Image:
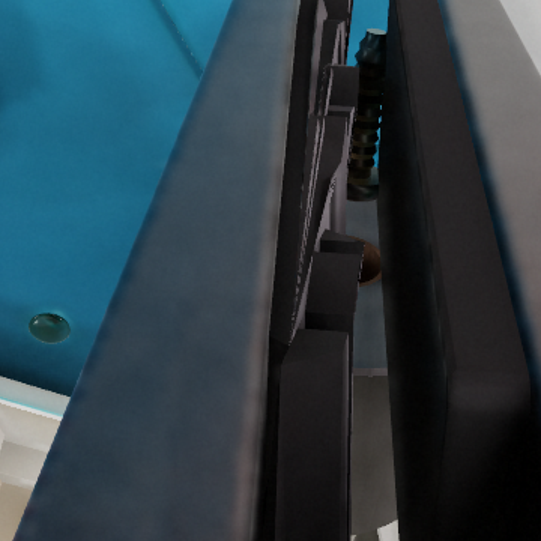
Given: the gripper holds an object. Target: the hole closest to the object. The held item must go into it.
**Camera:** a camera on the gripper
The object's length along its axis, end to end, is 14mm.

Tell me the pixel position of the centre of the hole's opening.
(343, 259)
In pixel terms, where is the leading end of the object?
(352, 194)
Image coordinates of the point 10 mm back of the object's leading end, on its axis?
(372, 77)
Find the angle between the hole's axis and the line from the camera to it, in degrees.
51
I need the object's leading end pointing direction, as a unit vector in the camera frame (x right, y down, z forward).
[-0.14, 0.91, 0.39]
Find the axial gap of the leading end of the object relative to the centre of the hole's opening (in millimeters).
8.8
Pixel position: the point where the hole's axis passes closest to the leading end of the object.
(360, 177)
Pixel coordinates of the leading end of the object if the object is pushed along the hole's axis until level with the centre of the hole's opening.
(336, 277)
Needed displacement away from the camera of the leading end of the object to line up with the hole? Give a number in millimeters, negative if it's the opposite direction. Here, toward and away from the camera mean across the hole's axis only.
2.5
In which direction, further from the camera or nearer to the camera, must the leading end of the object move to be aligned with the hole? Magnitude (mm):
2.5 mm further
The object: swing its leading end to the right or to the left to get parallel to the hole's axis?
Left
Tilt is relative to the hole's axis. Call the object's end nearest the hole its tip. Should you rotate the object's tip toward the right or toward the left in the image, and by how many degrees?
Toward the left, 2°
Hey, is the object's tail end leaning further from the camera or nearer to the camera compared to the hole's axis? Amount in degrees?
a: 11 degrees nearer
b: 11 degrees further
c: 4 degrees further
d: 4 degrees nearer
b
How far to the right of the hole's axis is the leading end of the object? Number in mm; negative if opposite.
-0.3
